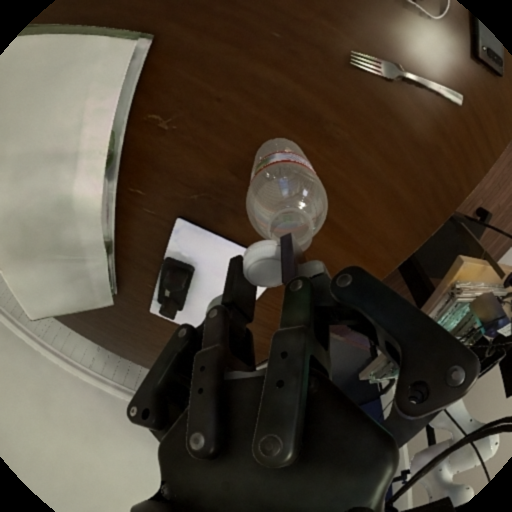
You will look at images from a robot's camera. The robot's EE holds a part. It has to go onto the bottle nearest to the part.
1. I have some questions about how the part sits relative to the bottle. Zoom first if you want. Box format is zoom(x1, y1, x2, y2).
zoom(190, 180, 330, 320)
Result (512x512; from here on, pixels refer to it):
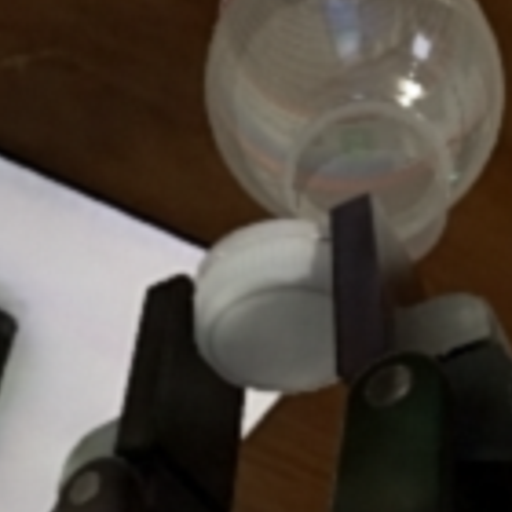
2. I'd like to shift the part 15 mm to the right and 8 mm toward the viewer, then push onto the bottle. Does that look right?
Not yet. Tilt the part's tail end 3.0 deg to the left and 7.0 deg toward the viewer, pivoting on its leading end. Then make that move, and push it straight on.
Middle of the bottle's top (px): (373, 214)
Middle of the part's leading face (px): (283, 286)
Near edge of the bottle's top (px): (371, 147)
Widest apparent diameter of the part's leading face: 179 px
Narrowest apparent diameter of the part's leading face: 126 px
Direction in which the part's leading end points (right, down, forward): [-0.01, -0.71, 0.71]
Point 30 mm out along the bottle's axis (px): (389, 340)
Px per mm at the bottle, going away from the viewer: 5.1
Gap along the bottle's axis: 8 mm
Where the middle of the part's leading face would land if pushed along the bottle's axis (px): (284, 256)
